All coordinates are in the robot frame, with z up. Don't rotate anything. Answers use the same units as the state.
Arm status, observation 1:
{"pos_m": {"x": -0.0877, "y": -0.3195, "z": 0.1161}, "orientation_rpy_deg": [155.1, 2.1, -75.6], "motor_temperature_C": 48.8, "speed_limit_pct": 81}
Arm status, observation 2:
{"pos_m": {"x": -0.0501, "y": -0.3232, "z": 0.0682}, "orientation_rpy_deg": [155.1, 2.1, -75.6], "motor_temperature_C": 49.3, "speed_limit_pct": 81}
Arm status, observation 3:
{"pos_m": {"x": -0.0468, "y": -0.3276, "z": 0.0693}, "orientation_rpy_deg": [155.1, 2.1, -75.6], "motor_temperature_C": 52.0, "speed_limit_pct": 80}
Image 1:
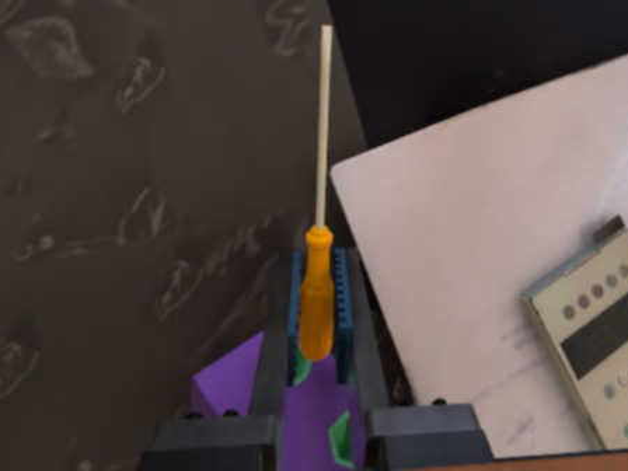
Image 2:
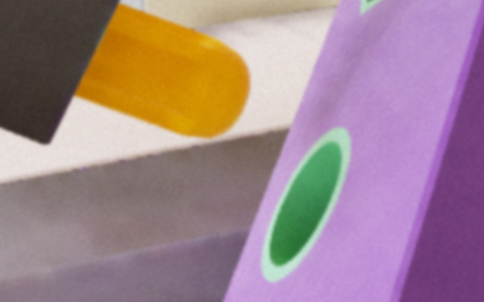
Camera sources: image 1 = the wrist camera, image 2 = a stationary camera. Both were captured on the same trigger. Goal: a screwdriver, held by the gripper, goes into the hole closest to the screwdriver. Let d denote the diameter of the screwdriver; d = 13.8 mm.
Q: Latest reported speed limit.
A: 80%
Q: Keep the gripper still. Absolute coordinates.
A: {"x": -0.0468, "y": -0.3276, "z": 0.0693}
